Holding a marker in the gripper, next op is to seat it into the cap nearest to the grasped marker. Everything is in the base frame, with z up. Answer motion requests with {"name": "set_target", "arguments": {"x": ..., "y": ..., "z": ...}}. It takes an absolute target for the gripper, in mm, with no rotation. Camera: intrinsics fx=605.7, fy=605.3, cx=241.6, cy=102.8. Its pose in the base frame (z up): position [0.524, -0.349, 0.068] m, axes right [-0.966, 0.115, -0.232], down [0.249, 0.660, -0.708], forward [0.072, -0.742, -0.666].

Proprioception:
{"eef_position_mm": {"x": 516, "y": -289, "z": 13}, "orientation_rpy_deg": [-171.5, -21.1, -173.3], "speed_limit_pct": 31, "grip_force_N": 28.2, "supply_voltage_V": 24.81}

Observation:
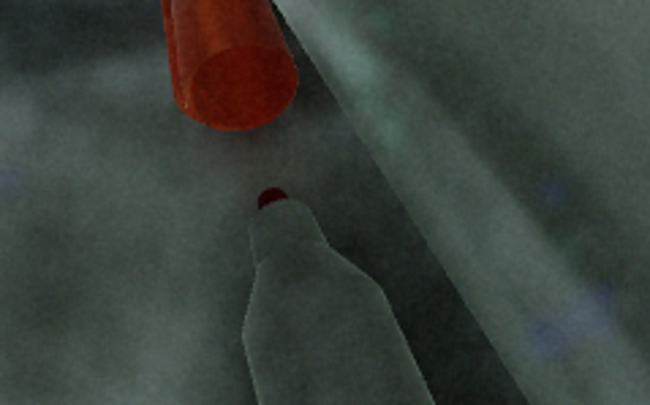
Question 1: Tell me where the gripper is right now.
{"x": 516, "y": -289, "z": 13}
